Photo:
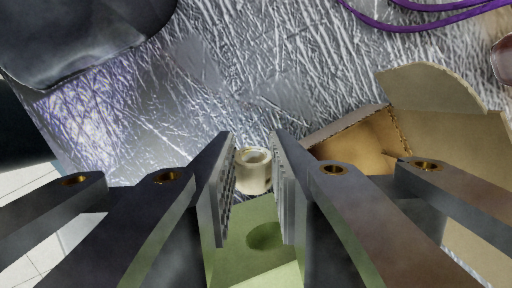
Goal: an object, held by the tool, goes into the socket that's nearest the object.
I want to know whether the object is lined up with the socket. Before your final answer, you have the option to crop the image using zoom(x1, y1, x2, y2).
zoom(190, 110, 360, 280)
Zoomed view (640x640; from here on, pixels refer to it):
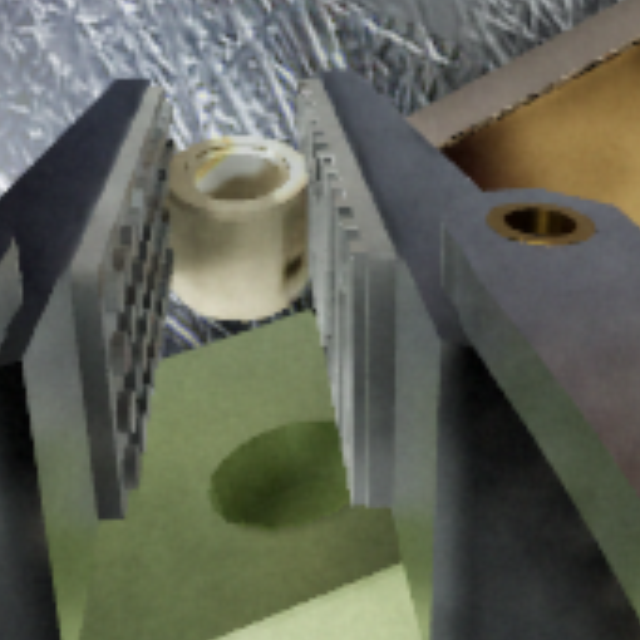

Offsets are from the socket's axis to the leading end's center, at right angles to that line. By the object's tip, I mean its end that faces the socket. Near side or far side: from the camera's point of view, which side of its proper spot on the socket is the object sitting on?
Far side

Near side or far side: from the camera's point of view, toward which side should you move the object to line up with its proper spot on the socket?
Near side

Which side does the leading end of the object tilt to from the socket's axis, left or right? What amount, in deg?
left, 11°

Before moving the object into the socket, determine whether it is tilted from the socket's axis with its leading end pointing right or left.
left

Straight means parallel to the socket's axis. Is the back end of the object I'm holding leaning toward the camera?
Yes.

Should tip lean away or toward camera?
toward
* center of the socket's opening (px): (292, 469)
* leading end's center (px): (240, 274)
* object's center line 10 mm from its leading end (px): (238, 213)
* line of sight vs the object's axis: 50°
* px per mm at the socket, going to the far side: 4.3
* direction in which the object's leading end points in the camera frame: [0.02, 0.87, 0.49]

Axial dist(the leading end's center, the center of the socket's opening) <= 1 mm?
no
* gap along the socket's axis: 26.3 mm
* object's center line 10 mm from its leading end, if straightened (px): (221, 204)
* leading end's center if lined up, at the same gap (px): (242, 286)
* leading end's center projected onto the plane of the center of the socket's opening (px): (288, 449)
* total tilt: 24°
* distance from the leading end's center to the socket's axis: 4.9 mm
